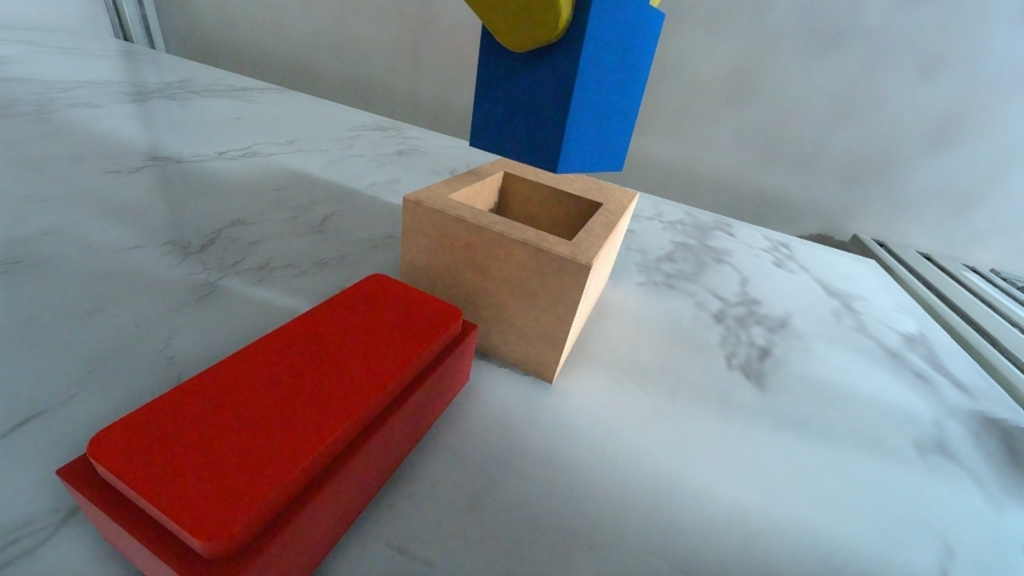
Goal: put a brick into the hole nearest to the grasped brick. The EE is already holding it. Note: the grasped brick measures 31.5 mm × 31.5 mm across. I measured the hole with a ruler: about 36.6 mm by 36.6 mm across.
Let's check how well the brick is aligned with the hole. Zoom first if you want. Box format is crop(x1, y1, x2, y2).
crop(340, 0, 740, 400)
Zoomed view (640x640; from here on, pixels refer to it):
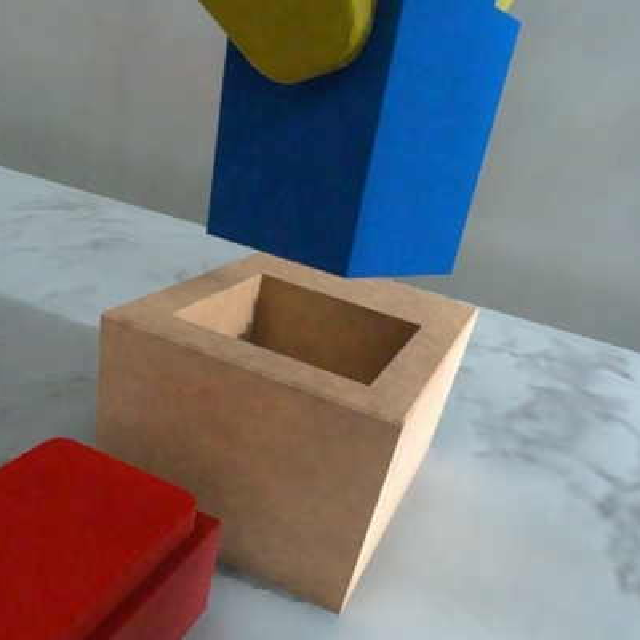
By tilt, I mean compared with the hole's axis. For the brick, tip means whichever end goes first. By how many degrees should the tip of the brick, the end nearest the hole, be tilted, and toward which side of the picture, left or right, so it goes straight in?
2° to the left
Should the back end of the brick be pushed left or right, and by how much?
Right, 2°
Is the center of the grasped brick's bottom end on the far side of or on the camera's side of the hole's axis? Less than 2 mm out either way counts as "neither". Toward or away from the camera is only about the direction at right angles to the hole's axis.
neither
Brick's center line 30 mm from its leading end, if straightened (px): (376,56)
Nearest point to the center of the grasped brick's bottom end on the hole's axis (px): (321,253)
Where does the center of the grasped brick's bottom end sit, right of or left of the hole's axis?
Right
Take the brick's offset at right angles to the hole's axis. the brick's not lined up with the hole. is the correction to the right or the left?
to the left
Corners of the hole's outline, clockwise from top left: (169,314), (261,273), (422,325), (369,386)
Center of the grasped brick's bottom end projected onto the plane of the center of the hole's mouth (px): (315,321)
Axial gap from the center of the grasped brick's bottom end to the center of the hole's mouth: 12.5 mm
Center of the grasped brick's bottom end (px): (330,254)
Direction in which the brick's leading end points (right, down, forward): [-0.16, 0.88, 0.44]
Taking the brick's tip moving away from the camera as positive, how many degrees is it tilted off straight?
-6°
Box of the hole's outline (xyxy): [169, 273, 422, 386]
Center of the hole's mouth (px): (306,320)
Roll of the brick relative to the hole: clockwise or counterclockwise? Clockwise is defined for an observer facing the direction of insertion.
Clockwise
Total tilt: 6 degrees
